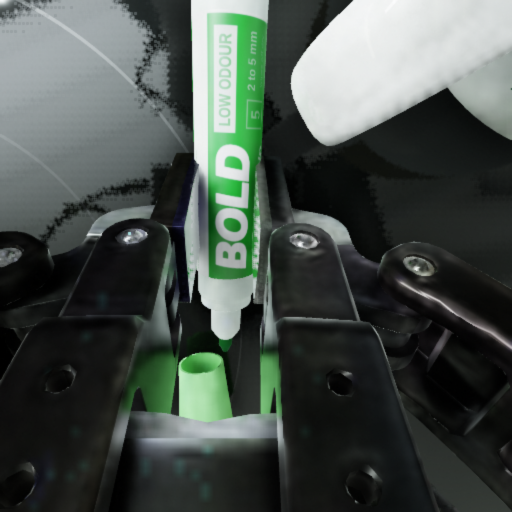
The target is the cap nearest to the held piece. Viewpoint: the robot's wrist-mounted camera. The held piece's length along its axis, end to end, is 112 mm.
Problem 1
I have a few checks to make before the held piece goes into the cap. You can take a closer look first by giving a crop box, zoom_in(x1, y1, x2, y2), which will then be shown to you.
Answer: zoom_in(160, 260, 310, 410)
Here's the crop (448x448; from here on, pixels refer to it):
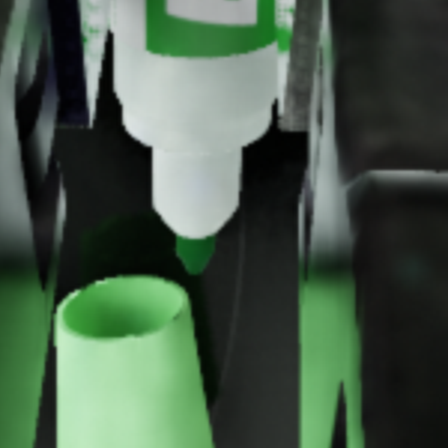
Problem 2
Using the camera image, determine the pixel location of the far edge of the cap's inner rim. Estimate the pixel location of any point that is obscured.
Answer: [122, 278]
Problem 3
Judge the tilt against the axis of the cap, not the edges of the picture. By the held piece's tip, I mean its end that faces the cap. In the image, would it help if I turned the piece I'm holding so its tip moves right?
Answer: Yes
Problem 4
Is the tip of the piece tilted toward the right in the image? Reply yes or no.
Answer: no
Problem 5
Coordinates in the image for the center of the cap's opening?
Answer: [122, 306]
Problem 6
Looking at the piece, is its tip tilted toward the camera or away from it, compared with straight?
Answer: away
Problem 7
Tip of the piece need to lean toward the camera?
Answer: Yes
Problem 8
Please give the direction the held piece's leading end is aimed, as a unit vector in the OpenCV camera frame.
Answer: [-0.04, 0.93, 0.35]
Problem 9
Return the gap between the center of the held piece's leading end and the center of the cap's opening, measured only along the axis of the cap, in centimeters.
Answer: 0.54 cm
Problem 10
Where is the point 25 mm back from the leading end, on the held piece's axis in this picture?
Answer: [197, 67]
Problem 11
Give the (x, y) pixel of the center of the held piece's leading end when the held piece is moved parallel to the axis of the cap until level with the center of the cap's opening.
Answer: [198, 315]
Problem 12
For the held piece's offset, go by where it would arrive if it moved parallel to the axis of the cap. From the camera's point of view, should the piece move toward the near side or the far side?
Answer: Toward the far side.
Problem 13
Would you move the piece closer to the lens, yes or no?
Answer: No
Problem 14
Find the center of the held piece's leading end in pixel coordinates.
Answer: [195, 270]
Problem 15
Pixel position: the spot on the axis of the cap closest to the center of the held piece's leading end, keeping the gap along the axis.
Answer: [118, 263]
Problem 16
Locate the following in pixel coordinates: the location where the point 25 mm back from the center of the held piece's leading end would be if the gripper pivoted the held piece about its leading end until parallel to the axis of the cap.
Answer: [179, 54]
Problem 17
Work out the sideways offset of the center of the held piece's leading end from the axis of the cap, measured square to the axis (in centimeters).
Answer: 0.94 cm
